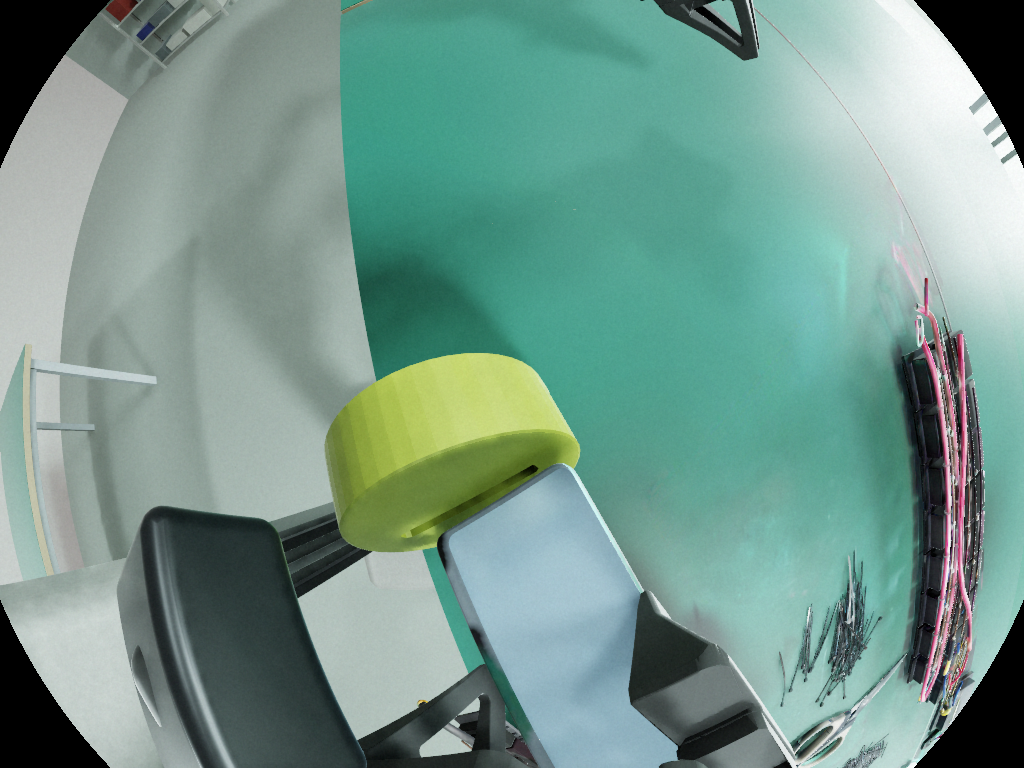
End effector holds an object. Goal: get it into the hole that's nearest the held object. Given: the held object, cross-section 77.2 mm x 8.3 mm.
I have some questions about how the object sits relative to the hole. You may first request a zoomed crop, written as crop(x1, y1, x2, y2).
crop(280, 158, 890, 768)
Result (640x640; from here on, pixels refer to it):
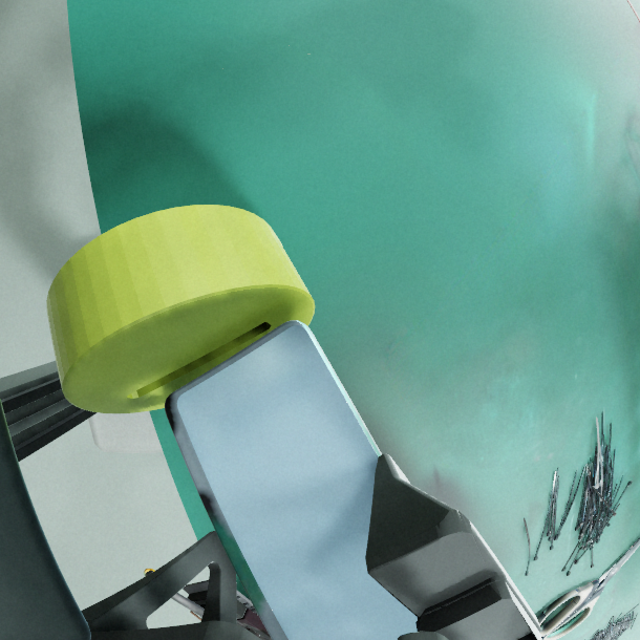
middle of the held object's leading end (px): (226, 361)
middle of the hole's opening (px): (195, 364)
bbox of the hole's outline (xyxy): [127, 322, 270, 398]
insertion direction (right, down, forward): [-0.39, -0.74, 0.54]
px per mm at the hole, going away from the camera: 0.7
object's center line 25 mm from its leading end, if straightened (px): (249, 412)
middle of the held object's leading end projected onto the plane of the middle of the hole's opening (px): (219, 345)
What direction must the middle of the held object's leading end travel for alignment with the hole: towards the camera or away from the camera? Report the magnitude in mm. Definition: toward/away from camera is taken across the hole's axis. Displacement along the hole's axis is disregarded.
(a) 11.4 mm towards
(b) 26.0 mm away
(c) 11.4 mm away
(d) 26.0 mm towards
c
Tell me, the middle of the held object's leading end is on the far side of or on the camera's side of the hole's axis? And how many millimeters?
11.4 mm to the camera's side
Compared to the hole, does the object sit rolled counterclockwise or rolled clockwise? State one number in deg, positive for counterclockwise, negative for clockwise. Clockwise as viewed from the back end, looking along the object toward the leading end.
+8.1
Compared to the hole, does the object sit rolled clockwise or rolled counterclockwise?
counterclockwise
